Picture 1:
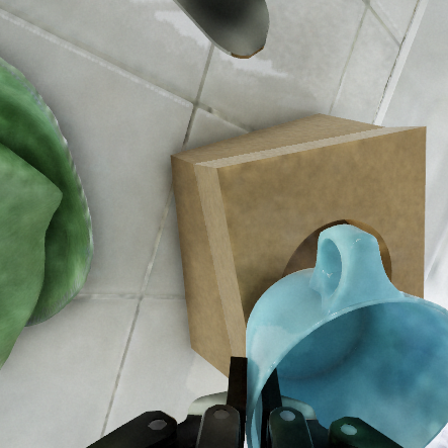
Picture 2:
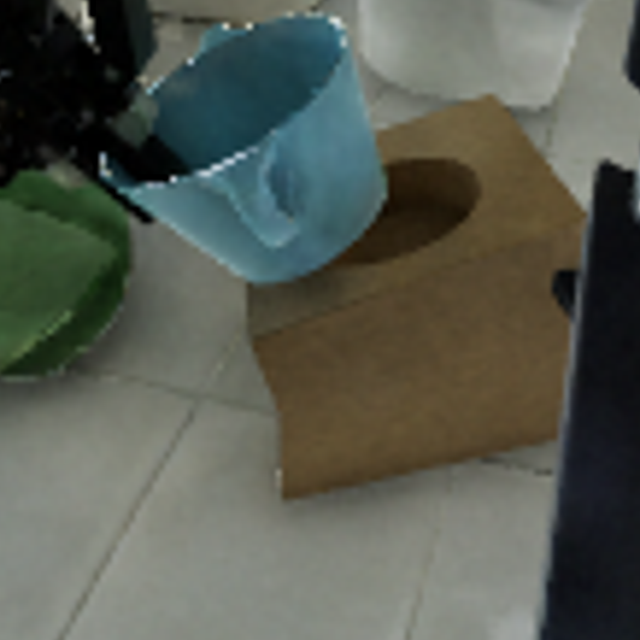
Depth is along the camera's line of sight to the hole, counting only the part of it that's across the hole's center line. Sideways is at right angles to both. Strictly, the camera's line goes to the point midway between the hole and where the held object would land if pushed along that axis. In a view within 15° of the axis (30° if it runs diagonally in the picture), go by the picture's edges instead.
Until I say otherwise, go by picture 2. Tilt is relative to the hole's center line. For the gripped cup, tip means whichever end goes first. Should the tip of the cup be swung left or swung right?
It should be swung left.
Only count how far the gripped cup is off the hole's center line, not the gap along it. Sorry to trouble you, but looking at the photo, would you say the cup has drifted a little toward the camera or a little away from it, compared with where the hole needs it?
toward
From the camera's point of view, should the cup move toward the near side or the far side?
Toward the far side.
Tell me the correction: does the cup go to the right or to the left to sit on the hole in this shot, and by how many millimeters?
To the right, 29.0 millimeters
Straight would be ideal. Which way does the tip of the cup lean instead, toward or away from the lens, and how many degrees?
Away from the lens, 6°
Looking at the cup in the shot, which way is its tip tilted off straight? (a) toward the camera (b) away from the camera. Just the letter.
b
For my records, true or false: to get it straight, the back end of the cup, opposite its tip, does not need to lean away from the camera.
False
